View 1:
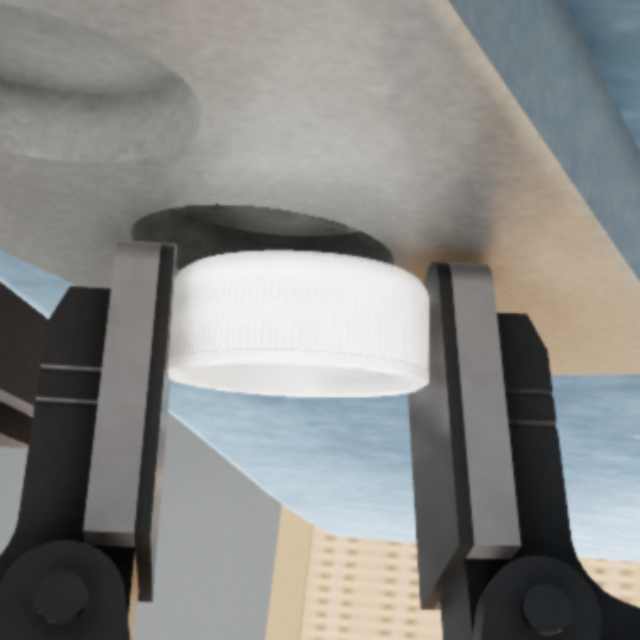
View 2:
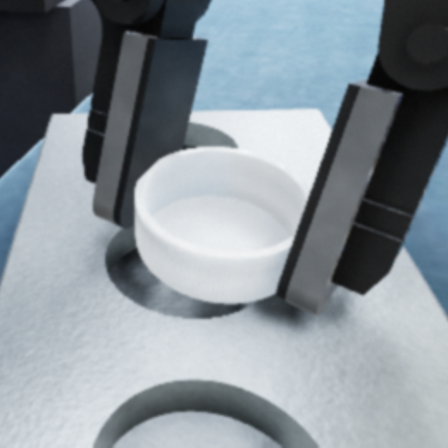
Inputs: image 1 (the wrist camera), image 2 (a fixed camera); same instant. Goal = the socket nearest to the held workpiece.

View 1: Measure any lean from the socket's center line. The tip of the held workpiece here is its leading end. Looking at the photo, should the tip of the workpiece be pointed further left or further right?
It should be pointed further right.
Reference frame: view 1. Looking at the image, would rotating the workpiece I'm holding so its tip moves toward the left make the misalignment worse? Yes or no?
Yes
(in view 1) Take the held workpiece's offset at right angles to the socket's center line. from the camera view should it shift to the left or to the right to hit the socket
to the left
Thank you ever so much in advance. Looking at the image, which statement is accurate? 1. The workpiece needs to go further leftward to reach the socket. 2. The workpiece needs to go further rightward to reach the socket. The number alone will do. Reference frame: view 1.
1
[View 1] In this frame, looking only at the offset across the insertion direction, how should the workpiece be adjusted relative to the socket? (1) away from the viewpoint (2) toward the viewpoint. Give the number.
1
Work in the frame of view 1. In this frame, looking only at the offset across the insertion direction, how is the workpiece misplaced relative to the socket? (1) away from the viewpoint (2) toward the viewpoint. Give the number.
2
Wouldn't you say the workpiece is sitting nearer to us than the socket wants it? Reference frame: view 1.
Yes
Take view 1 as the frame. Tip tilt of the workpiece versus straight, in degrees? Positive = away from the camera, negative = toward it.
-4°
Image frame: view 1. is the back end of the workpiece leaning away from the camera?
yes
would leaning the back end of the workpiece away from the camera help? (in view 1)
no
